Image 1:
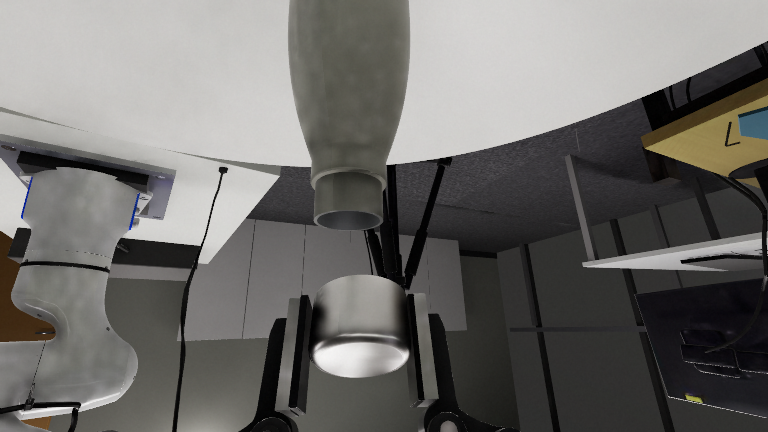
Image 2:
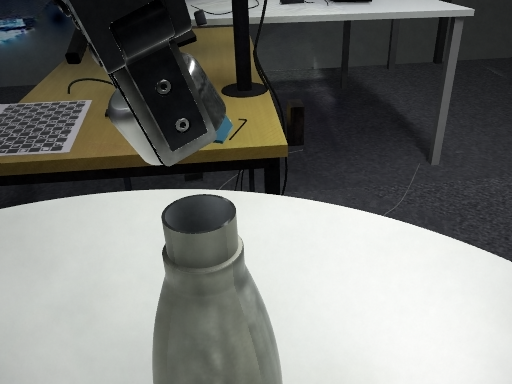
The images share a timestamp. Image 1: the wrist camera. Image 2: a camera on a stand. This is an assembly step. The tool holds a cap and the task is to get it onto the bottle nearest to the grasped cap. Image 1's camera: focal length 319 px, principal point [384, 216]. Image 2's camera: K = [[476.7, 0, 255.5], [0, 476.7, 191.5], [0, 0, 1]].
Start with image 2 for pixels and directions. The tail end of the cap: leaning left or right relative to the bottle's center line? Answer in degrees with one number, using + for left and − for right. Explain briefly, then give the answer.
Leading end at [185, 132]
10 mm back along its center line: [171, 113]
If it were straight, that would be at [182, 108]
The difference has a component of 11.5 px left
At about 2.59 px/mm, that's 11.5 / 2.59 = 4.4 mm
Its tail end leans asin(4.4 / 10) = 26° that way, so its leading end points right
=> +26

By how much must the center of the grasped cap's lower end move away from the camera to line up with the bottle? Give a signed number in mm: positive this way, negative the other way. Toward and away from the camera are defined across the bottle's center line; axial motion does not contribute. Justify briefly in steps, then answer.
Image 2: leading end at [185, 132], bottle at [198, 212]
Image 1: leading end at [361, 299], bottle at [348, 221]
Let g be the gap along the axis, d the offset away from image 2's camera, and s the offset to the right in image 2
s ≈ -1.9 mm
In image 2 it looks 32.6 mm out along the axis: 0.85 g + 0.53 d = 32.6
In image 1 it looks 5.6 mm across the axis (right is positive): 0.97 d - 0.24 s = 5.6
Solving: g = 35.0 mm, d = 5.3 mm
=> -5.3

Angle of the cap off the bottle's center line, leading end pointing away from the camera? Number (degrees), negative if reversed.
+8

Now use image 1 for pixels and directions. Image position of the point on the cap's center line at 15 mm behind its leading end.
[361, 332]

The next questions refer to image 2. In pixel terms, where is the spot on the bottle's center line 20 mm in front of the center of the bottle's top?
[194, 171]

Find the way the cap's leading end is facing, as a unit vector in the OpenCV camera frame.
[0.45, 0.66, 0.61]

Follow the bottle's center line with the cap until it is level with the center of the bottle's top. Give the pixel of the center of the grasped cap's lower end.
[193, 206]

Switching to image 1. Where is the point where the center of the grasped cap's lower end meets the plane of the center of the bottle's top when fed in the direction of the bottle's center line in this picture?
[361, 221]

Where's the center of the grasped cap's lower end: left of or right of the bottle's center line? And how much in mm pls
5.6 mm right

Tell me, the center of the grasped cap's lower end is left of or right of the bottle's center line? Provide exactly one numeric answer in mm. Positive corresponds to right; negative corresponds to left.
+5.6
